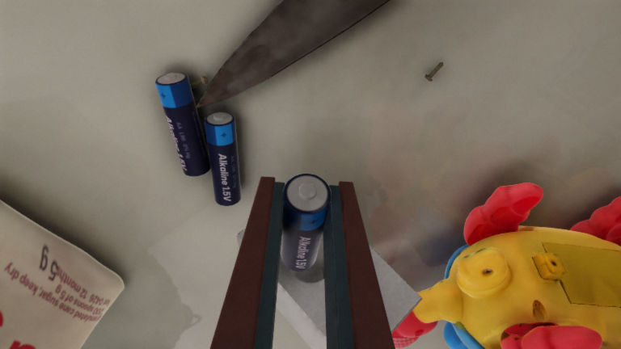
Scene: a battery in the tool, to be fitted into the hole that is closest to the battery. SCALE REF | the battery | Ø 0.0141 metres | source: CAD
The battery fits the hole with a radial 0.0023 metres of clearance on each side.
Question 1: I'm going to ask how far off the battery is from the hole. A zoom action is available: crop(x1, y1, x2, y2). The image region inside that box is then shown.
crop(210, 180, 360, 330)
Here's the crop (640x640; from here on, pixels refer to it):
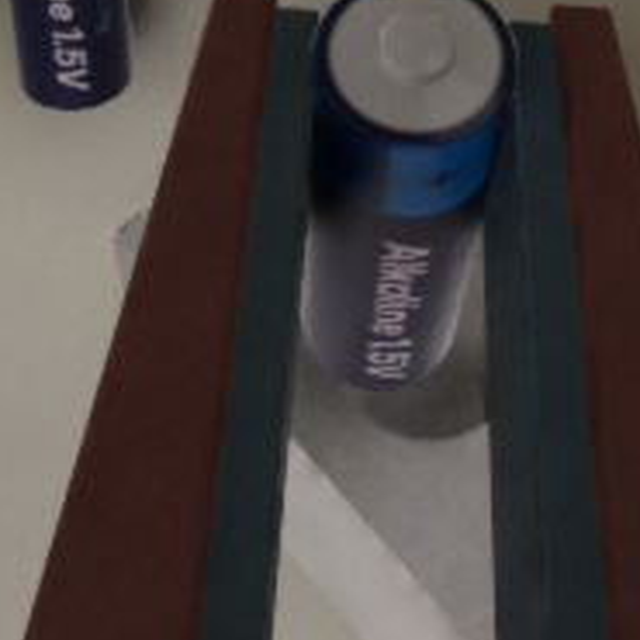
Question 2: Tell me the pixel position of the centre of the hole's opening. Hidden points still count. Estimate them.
(428, 341)
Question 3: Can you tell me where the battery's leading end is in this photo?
(378, 318)
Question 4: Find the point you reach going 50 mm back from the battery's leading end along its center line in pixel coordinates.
(416, 45)
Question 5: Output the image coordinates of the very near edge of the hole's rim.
(401, 436)
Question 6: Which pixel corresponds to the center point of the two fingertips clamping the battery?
(404, 131)
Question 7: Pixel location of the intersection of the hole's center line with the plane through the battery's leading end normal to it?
(434, 324)
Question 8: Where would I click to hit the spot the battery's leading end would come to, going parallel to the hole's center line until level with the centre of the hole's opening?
(374, 335)
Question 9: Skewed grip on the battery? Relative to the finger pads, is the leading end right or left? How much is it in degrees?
0.0°
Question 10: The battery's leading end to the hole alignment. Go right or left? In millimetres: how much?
Right, 5.1 mm
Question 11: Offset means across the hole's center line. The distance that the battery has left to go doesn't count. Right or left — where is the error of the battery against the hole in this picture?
Left
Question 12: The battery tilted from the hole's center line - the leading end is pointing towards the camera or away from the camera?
Towards
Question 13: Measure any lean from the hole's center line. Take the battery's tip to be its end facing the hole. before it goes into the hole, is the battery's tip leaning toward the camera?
yes
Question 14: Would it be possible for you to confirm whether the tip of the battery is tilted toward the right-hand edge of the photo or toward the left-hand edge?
It is tilted toward the right-hand edge.
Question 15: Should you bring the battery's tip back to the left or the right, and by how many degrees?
The left, 2.2°
